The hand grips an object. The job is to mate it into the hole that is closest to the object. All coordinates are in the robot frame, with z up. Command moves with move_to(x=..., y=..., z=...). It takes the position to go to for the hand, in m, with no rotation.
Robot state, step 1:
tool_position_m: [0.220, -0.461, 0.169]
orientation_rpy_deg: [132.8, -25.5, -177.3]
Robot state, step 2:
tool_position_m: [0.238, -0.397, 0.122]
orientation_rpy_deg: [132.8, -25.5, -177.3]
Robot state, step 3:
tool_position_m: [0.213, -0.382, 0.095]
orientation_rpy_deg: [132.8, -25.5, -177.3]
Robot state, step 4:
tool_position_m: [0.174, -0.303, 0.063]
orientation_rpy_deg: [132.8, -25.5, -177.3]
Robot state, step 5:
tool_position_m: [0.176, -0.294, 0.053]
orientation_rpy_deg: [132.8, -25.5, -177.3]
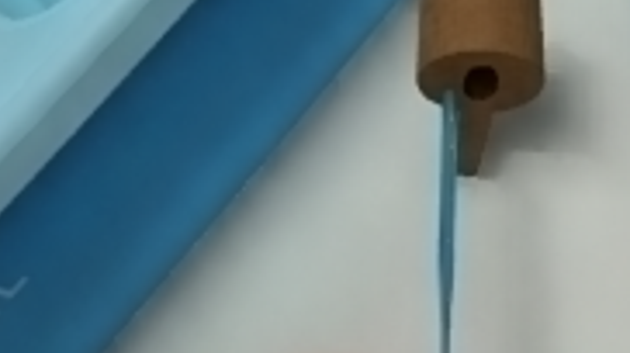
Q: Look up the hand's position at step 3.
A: [0.213, -0.382, 0.095]
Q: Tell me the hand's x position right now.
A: 0.176
